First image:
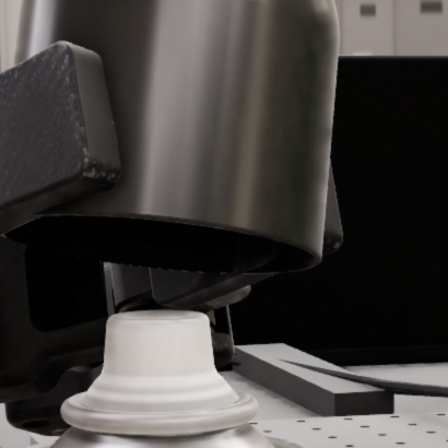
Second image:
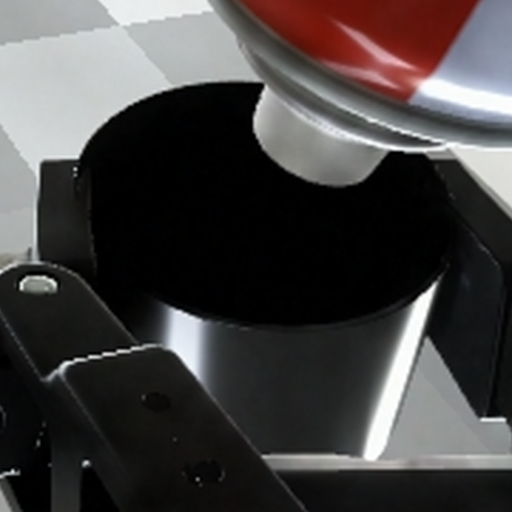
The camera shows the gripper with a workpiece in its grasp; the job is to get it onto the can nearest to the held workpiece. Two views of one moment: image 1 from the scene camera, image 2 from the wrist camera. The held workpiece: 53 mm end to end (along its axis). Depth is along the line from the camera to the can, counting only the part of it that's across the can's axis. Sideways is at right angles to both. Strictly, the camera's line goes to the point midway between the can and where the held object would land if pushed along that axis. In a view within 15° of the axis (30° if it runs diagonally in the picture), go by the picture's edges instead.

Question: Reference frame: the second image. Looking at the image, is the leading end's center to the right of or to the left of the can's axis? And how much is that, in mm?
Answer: 3.2 mm left
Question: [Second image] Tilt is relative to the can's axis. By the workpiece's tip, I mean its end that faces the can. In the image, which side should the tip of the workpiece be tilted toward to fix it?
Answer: Right
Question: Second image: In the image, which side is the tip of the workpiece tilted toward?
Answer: Left
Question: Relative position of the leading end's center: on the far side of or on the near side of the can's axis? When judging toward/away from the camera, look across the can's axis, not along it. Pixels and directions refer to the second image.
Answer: Far side
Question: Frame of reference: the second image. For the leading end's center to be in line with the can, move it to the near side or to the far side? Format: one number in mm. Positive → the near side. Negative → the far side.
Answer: 0.9
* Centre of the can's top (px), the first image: (158, 314)
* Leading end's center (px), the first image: (157, 246)
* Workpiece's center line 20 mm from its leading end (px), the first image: (170, 124)
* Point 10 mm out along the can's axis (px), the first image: (157, 253)
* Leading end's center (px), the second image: (259, 188)
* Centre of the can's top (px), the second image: (311, 144)
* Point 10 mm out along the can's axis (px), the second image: (282, 195)
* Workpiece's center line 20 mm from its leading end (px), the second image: (245, 287)
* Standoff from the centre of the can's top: 11.4 mm
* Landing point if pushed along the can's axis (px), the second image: (291, 129)
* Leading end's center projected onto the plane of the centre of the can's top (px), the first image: (159, 317)
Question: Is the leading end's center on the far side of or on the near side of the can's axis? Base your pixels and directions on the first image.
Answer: Near side
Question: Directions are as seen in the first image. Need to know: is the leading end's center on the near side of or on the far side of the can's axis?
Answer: Near side
